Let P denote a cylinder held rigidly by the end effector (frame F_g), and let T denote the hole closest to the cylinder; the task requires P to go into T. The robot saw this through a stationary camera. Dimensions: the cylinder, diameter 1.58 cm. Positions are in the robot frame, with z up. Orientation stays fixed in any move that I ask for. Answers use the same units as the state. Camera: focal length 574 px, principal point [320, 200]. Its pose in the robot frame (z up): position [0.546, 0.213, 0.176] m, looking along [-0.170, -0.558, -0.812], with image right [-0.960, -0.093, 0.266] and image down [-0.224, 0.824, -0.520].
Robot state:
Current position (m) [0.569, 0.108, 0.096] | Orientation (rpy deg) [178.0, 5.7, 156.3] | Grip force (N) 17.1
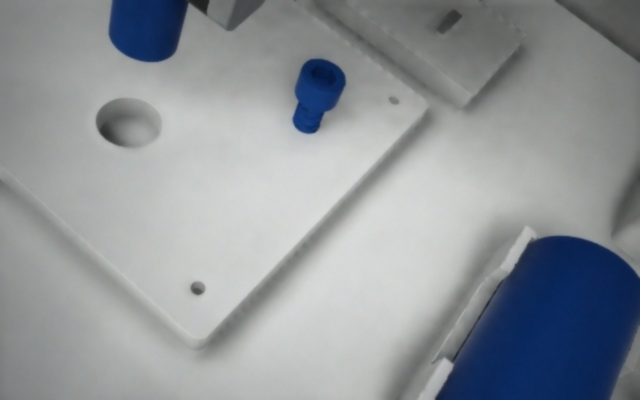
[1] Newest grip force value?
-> 17.1 N

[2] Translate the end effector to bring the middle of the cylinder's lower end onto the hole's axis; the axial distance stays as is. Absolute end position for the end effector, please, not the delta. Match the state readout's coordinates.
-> [0.571, 0.113, 0.096]

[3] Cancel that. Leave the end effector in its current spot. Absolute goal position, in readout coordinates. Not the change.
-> [0.569, 0.108, 0.096]
